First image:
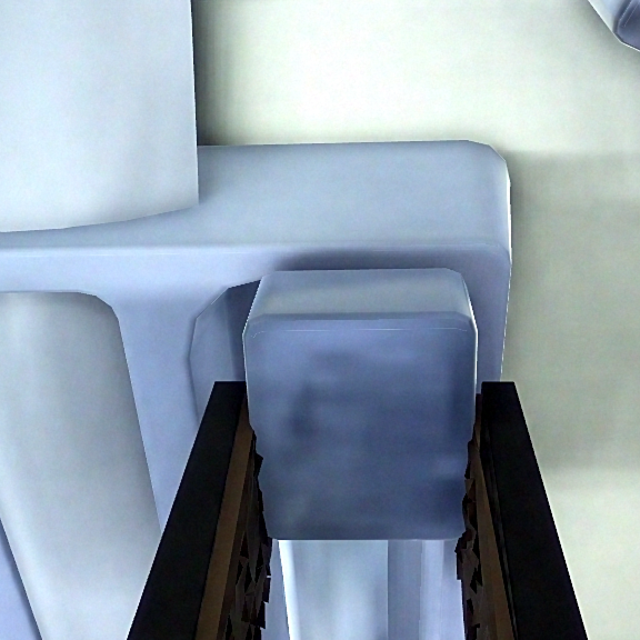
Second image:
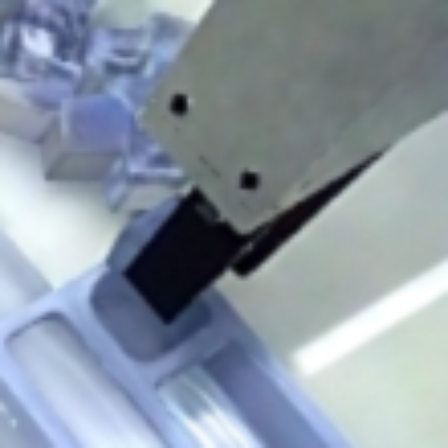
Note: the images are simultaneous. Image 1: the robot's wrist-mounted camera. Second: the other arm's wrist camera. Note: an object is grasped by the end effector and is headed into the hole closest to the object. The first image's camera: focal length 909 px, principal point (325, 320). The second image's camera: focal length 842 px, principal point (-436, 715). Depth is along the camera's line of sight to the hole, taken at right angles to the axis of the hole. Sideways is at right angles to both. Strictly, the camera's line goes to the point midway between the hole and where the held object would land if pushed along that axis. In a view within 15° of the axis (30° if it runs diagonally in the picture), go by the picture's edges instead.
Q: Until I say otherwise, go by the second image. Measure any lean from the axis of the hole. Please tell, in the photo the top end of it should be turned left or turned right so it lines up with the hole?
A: right
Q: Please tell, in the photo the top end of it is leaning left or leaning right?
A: left
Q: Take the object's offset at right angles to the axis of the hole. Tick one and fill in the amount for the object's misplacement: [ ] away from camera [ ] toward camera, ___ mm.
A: Away from camera, 9.0 mm
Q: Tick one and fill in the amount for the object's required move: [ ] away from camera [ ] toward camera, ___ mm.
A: Toward camera, 9.0 mm
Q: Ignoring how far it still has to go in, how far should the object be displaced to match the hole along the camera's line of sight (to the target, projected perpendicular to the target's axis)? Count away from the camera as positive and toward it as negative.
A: -9.0 mm
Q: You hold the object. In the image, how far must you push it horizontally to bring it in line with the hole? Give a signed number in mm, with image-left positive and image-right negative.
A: -7.5 mm
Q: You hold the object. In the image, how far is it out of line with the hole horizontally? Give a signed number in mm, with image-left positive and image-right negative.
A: +7.5 mm
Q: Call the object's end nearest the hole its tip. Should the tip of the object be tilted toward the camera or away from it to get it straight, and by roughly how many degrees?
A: Away from the camera, 1.8°
